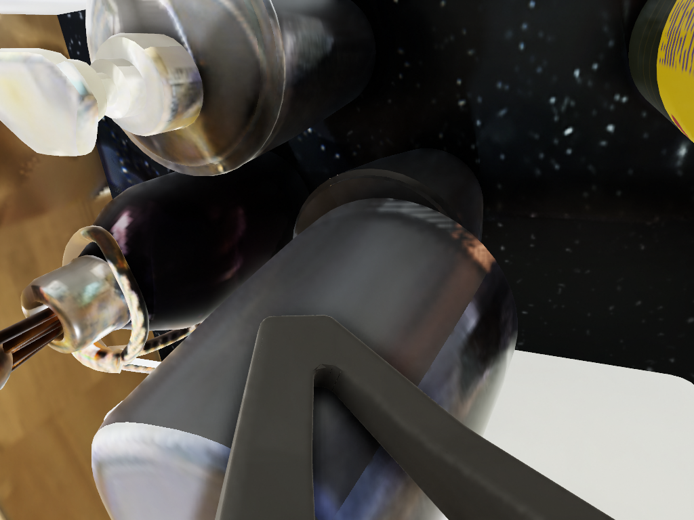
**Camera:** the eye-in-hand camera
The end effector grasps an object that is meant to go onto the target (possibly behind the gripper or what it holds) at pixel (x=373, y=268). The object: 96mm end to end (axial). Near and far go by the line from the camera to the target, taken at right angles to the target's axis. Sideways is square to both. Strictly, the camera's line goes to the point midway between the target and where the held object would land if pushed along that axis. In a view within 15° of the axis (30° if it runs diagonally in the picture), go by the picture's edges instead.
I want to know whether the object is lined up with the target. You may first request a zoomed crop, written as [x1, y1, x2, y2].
[220, 90, 640, 510]
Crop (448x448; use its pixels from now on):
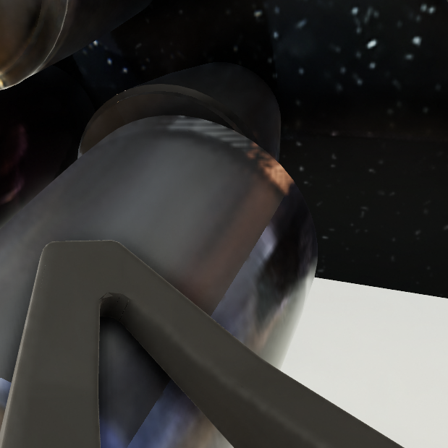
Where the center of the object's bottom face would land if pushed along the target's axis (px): (204, 203)
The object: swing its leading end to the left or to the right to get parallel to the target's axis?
Left
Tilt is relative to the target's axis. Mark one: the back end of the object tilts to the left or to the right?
left
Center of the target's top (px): (163, 190)
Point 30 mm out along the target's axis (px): (133, 227)
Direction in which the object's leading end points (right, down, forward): [0.43, -0.39, 0.82]
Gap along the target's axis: 26 mm
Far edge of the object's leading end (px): (128, 307)
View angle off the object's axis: 37 degrees
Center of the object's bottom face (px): (183, 237)
